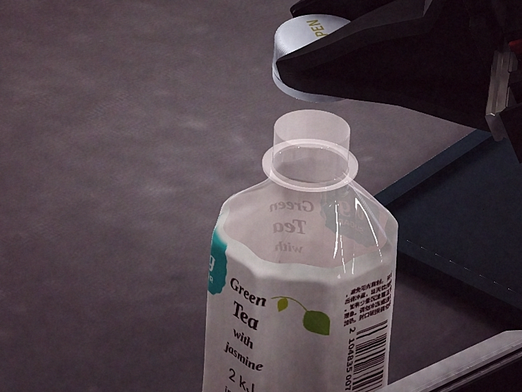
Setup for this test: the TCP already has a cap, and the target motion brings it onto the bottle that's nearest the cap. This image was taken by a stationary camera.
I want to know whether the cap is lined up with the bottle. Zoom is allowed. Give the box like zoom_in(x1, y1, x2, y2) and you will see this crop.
zoom_in(200, 0, 410, 210)
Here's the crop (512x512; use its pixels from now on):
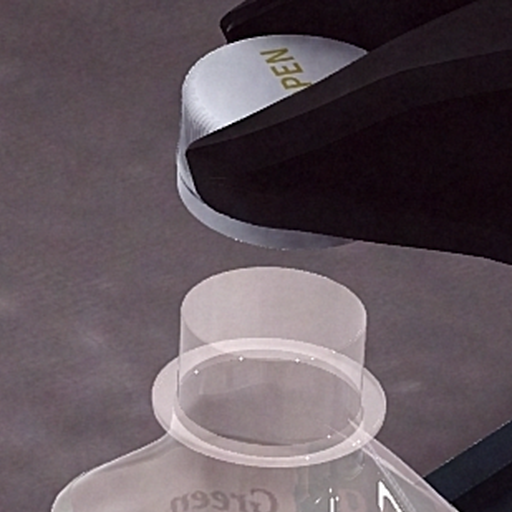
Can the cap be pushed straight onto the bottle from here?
Not yet. Swing the cap's rear end 3° farther from the camera, pivoting on its bottom. Shift the cap 1.2 mm left and 6.9 mm closer to the camera. Then push it straight on.
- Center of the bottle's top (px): (274, 311)
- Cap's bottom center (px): (291, 188)
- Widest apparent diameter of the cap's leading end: 228 px
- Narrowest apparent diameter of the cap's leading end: 122 px
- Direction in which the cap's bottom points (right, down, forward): [-0.04, 0.81, 0.59]
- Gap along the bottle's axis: 14.9 mm
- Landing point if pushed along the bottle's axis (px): (285, 285)
